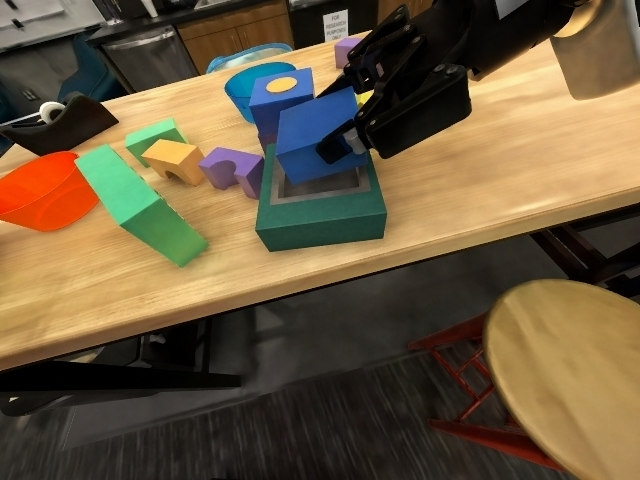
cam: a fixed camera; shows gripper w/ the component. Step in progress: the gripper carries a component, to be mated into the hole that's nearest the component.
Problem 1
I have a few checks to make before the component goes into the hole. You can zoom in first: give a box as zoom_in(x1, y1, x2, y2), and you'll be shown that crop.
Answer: zoom_in(230, 110, 400, 280)
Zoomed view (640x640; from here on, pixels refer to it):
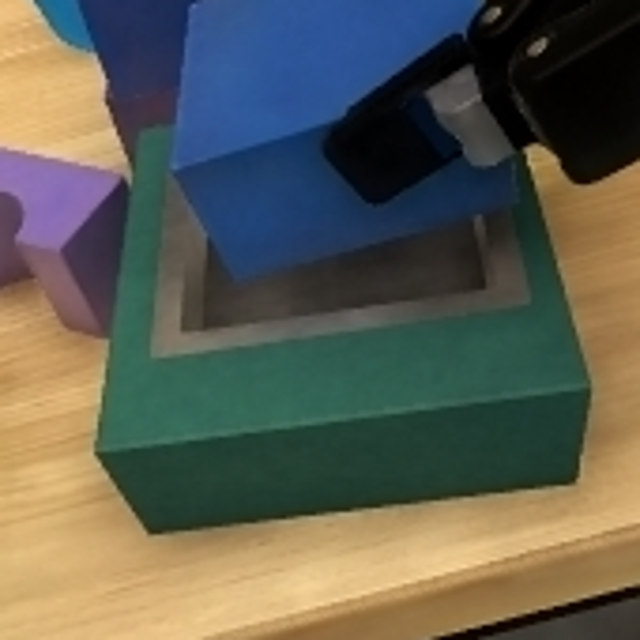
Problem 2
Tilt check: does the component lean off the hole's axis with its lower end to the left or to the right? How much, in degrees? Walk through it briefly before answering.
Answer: Lower end at (363, 157)
30 mm back along its center line: (329, 58)
If it were straight, that would be at (349, 52)
The difference has a component of 20.0 px to the left
At about 4.02 px/mm, that's 20.0 / 4.02 = 5.0 mm
Its back end leans asin(5.0 / 30) = 10° that way, so its lower end points to the right
=> Right, 10°
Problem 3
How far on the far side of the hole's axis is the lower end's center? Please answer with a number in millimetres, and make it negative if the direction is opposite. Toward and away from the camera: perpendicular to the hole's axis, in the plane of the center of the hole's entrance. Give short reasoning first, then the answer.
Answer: Lower end at (363, 157), hole at (328, 209)
Gap along the axis ≈ 6.6 mm
Pushed straight in, it lands at (366, 177)
Its miss has a component of 24.3 px further from the camera
Scale that way ≈ 2.25 px/mm
Offset = 24.3 / 2.25 = 10.8 mm
=> 10.8
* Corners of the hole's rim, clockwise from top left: (192, 146), (457, 102), (499, 288), (178, 334)
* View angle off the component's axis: 56°
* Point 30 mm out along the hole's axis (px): (310, 111)
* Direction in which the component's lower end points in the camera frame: [0.31, 0.51, 0.80]
